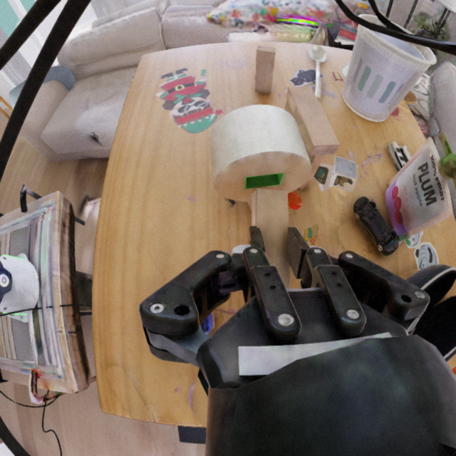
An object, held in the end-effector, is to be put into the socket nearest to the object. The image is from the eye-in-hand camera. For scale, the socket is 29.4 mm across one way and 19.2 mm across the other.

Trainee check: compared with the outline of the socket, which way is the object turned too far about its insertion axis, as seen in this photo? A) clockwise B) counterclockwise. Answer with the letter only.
A
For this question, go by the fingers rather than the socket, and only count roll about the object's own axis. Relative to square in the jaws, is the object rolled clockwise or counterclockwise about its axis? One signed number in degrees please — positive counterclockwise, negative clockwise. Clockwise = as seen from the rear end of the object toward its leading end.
-10
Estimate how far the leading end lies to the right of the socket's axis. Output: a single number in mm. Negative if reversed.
2.4
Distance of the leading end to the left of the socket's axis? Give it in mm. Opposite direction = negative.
-2.4
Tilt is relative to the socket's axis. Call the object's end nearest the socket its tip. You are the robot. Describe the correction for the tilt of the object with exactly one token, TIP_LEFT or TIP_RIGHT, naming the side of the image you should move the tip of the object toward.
TIP_LEFT
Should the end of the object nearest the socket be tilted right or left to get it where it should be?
left
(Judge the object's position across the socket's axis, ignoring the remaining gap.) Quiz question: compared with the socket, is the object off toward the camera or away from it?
Toward it
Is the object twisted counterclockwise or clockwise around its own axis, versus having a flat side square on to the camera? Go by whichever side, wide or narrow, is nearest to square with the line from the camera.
clockwise
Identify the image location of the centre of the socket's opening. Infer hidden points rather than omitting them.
[263, 181]
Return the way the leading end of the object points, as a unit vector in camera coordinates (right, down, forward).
[0.02, -0.97, 0.22]
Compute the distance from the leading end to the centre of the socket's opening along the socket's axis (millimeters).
12.4 mm
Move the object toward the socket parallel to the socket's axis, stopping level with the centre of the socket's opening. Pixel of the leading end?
[266, 179]
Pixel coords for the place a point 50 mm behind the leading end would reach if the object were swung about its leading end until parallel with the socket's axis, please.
[281, 255]
